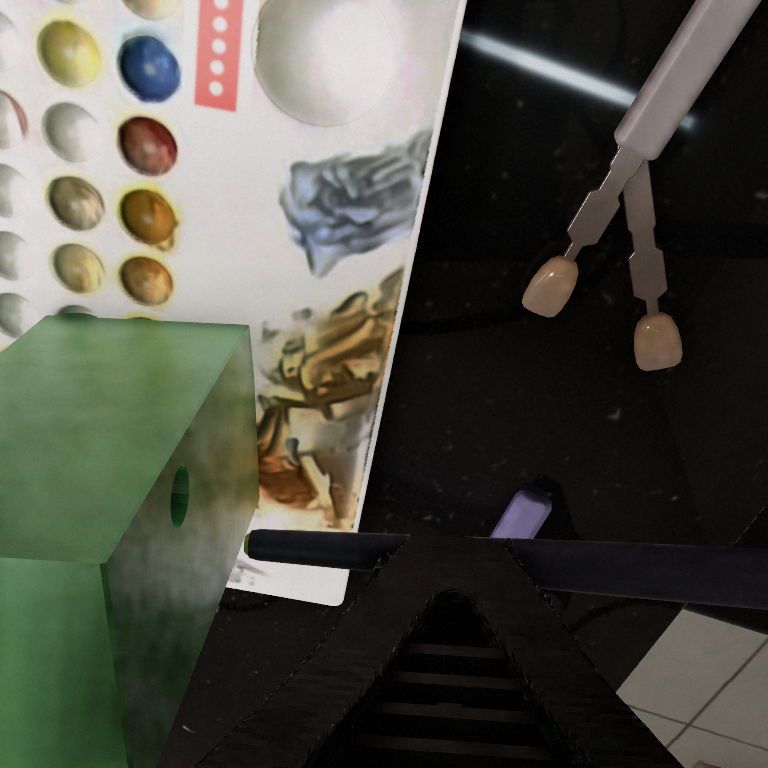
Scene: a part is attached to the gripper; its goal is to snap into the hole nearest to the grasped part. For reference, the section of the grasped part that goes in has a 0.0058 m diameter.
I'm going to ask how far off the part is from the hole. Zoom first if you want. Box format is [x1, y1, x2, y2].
[110, 370, 460, 720]
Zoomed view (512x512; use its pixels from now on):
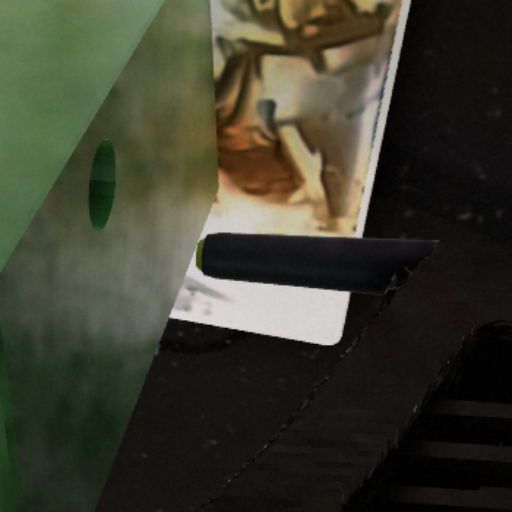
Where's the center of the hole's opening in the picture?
(102, 185)
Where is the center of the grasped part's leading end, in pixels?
(198, 254)
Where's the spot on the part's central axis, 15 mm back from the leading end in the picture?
(336, 263)
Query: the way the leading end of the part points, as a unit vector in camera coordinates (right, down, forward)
[-1.00, -0.05, 0.07]
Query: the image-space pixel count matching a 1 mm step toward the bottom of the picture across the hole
9.8
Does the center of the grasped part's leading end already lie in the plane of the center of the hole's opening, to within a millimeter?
no
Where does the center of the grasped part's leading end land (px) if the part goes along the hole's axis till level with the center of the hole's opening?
(116, 249)
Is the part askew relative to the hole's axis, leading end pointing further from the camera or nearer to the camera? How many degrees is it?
further, 1°
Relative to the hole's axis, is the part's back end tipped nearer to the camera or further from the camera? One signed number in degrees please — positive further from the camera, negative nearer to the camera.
-1
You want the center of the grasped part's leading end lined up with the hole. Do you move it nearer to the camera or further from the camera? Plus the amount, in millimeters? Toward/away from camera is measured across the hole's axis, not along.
nearer, 7.5 mm
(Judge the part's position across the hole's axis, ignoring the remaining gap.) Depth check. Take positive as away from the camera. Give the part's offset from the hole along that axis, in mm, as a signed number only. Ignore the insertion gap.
+7.5
